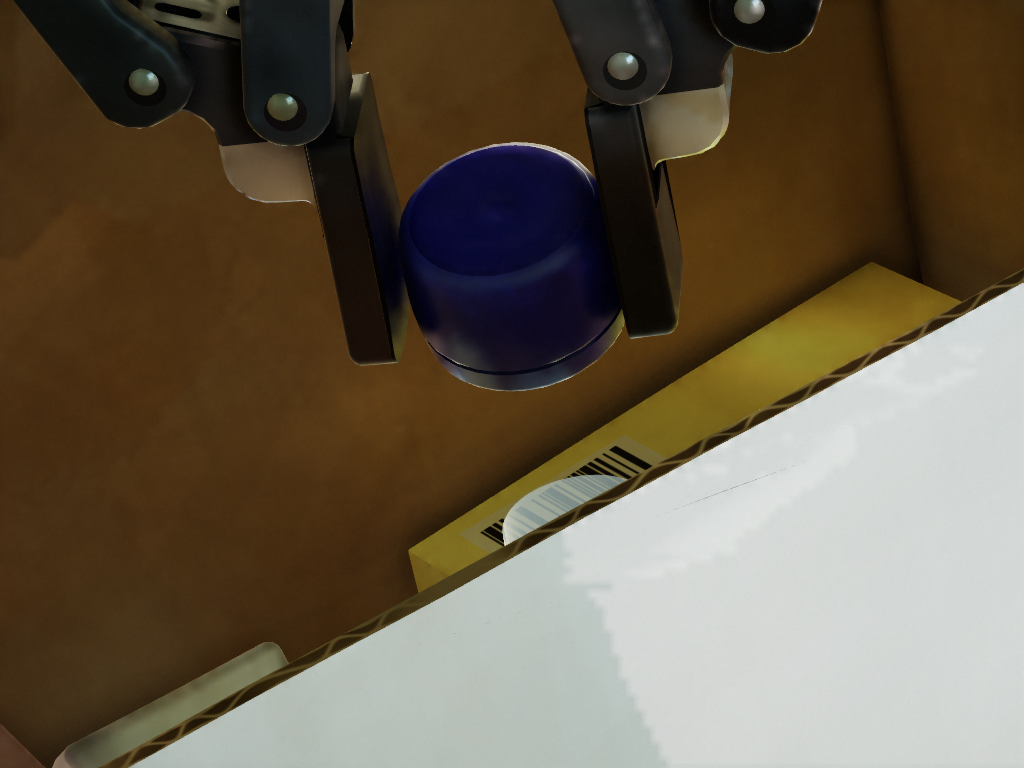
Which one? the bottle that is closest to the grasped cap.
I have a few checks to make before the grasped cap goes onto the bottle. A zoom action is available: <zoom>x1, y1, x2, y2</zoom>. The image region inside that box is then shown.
<zoom>250, 80, 810, 640</zoom>
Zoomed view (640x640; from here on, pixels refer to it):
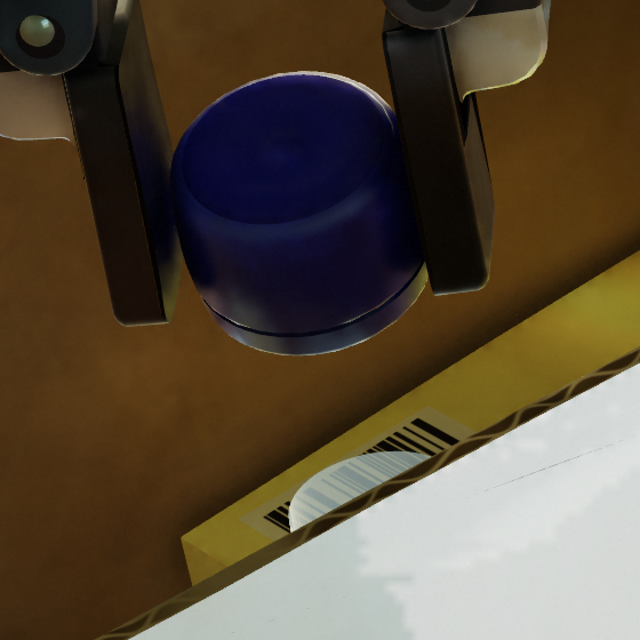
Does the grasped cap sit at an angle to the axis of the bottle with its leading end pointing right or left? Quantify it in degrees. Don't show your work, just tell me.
Right, 3°
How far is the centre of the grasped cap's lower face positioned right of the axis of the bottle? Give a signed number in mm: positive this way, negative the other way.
-1.2
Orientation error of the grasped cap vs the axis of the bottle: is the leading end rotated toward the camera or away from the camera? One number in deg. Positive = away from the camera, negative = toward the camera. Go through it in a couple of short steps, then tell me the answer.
Leading end at [318, 269]
20 mm back along its center line: [286, 160]
If it were straight, that would be at [290, 133]
The difference has a component of 20.2 px toward the camera
At about 4.02 px/mm, that's 20.2 / 4.02 = 5.0 mm
Its top leans asin(5.0 / 20) = 14° that way, so its leading end points away from the camera
Answer: 14
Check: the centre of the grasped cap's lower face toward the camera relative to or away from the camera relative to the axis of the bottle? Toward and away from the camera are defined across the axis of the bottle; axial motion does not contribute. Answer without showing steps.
Away
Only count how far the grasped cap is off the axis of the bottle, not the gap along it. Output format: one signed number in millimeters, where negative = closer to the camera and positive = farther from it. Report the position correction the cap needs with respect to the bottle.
-7.6
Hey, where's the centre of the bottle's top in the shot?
[375, 501]
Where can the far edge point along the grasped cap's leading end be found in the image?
[299, 187]
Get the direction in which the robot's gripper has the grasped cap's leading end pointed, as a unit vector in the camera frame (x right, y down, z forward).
[0.20, 0.65, 0.73]
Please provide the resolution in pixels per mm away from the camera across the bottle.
4.4
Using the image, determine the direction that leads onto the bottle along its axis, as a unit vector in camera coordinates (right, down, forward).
[0.17, 0.83, 0.54]
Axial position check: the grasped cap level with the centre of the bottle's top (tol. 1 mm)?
No
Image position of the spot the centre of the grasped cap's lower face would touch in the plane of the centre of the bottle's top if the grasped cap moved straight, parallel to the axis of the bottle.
[359, 471]
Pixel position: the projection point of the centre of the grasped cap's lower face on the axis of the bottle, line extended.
[334, 298]
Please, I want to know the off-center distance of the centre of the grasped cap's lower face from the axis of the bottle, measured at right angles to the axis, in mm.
7.7 mm
